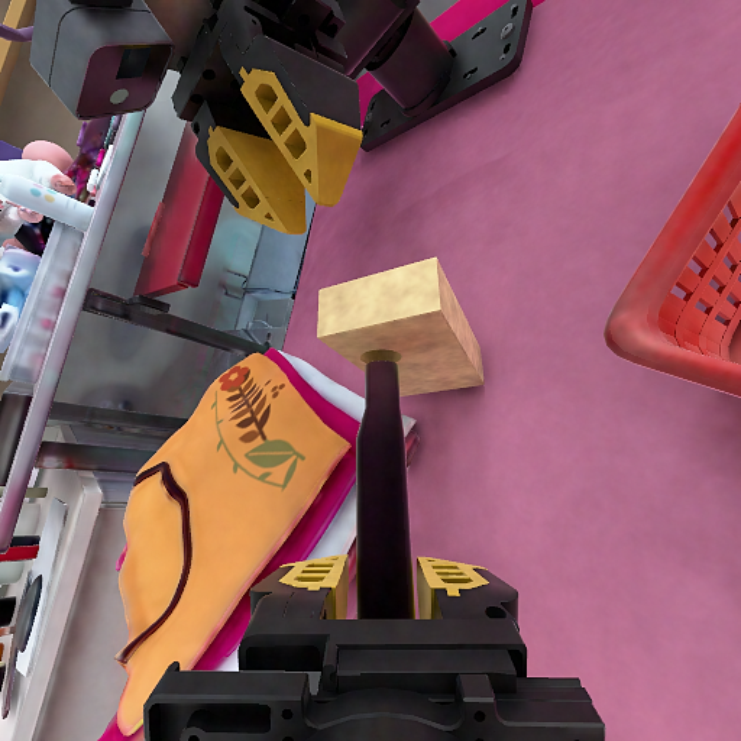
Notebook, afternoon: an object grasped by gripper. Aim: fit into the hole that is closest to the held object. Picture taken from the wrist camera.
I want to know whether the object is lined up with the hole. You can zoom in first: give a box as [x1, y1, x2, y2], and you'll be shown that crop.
[280, 310, 500, 530]
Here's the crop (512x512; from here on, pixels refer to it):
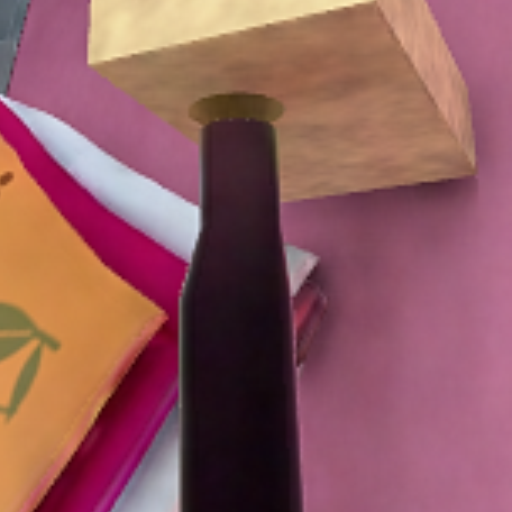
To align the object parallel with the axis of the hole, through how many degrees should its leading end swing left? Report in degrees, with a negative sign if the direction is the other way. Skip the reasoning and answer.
1.1
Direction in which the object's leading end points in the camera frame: [0.01, -0.94, 0.35]
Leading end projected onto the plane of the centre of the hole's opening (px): (237, 83)
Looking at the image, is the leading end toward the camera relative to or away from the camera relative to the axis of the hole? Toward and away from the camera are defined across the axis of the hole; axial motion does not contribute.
Toward
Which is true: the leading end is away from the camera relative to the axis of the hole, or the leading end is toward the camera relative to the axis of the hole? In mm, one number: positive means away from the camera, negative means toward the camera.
-16.9
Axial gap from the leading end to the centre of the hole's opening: 11.4 mm
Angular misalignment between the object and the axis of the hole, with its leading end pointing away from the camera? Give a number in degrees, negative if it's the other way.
-0.2
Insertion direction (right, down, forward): [-0.01, -0.93, 0.36]
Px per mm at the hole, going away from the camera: 1.6
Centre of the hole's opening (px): (236, 111)
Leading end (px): (238, 129)
